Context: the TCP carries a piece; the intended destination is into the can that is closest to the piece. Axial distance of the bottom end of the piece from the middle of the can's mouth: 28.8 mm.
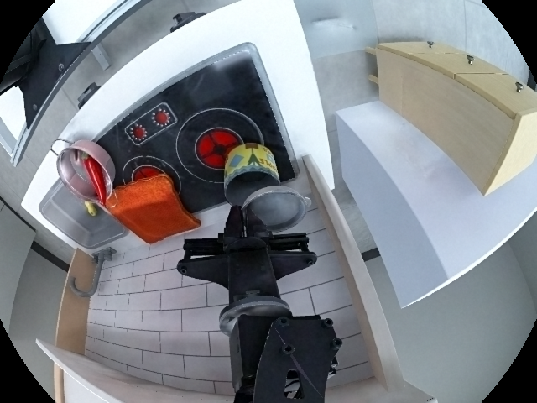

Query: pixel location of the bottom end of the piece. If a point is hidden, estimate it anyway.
(272, 207)
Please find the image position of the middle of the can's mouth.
(252, 192)
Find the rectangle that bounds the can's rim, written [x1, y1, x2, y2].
[225, 171, 279, 209]
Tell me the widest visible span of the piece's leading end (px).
60 px
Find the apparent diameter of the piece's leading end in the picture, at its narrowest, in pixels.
38 px
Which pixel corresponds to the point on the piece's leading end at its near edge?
(270, 186)
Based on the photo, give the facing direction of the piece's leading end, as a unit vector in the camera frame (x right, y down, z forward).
[-0.13, -0.75, 0.65]
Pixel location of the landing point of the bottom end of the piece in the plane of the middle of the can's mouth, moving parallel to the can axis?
(268, 186)
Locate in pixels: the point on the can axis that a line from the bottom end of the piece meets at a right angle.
(255, 213)
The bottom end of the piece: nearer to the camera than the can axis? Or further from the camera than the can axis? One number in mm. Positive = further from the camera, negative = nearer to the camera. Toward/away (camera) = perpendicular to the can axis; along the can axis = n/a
-5
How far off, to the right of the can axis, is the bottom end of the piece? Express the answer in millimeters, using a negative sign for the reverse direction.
18
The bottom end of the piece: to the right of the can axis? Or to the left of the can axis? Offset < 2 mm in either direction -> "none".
right
